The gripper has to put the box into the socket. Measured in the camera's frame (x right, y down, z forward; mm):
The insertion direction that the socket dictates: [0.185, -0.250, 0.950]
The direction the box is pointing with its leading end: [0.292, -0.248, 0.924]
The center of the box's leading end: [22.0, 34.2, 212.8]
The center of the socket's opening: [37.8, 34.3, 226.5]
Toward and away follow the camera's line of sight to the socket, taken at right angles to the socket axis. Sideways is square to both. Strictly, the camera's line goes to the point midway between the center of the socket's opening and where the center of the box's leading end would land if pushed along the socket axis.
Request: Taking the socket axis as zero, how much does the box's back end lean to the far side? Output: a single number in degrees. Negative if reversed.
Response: +1
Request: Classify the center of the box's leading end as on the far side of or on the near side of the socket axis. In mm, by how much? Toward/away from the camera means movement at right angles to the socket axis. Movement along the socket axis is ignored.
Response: near side, 2.3 mm
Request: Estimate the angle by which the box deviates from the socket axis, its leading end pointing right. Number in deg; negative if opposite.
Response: +6
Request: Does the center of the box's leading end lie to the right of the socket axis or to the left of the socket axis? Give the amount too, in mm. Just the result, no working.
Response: left, 13.3 mm
